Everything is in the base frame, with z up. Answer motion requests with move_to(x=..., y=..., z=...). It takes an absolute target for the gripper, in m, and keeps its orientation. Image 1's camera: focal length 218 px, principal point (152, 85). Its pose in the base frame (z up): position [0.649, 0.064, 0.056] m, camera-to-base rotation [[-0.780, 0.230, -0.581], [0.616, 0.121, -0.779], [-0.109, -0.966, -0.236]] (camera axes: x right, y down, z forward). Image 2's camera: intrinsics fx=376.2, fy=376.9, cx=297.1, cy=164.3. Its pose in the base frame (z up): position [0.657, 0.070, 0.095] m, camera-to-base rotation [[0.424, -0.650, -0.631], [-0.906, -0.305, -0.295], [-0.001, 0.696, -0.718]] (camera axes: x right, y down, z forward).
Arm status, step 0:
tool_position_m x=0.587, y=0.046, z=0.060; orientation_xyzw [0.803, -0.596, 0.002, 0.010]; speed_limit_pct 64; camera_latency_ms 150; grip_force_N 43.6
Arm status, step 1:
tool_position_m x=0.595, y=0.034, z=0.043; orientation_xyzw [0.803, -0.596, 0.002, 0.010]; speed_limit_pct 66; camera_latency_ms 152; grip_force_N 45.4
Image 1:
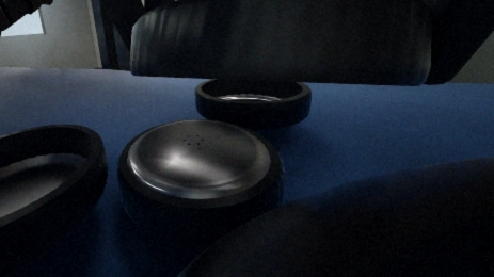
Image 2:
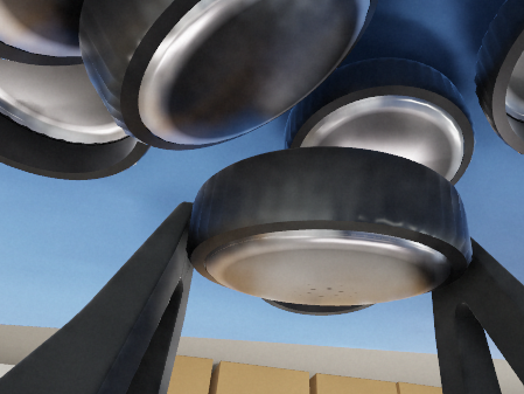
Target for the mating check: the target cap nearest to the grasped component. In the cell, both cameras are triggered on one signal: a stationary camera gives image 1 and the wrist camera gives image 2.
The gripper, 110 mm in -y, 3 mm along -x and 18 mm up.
move_to(x=0.592, y=-0.076, z=0.061)

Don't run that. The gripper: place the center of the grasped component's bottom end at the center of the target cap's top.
move_to(x=0.593, y=0.013, z=0.018)
